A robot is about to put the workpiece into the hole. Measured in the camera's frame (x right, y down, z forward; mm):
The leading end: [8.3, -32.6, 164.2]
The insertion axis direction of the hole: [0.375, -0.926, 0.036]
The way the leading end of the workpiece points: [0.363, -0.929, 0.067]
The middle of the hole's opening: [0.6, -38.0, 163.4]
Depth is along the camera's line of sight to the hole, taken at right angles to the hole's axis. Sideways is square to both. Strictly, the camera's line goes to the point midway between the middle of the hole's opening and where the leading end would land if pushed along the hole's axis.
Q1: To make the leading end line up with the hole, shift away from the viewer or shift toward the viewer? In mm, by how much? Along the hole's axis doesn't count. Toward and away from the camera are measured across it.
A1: Toward, 0.4 mm
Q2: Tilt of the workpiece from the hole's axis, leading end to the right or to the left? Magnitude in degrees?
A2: Left, 0.6 degrees
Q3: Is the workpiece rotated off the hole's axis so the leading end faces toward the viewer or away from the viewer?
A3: Away
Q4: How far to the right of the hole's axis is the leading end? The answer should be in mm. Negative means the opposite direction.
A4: 9.1
